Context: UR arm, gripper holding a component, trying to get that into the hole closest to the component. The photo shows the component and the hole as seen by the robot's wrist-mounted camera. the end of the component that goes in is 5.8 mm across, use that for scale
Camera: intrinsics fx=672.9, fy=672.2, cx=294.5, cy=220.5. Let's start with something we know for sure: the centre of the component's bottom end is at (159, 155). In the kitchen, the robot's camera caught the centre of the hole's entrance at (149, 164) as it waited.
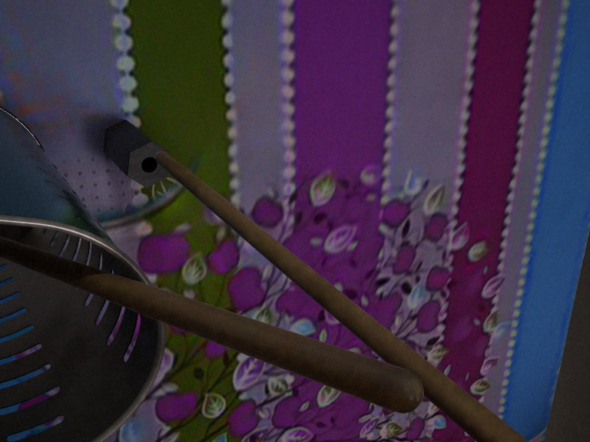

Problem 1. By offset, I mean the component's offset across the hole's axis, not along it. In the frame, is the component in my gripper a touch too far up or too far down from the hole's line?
up
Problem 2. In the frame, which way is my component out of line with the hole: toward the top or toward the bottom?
top
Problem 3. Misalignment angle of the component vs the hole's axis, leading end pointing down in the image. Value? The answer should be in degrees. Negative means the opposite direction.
-6
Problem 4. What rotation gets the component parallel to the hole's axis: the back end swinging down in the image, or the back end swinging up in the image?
up
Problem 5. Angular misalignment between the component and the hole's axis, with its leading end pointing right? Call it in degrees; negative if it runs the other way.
-6
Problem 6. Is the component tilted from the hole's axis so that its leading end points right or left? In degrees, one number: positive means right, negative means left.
-6
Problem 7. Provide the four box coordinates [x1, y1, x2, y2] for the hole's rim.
[141, 157, 157, 172]
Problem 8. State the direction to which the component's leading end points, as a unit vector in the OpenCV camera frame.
[-0.58, -0.43, 0.70]
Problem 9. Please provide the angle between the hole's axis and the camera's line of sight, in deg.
25 degrees
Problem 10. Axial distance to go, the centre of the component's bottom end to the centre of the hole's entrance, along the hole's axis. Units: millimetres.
15.0 mm
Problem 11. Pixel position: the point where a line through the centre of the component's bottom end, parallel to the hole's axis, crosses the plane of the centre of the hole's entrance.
(146, 145)
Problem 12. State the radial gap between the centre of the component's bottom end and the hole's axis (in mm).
8.5 mm
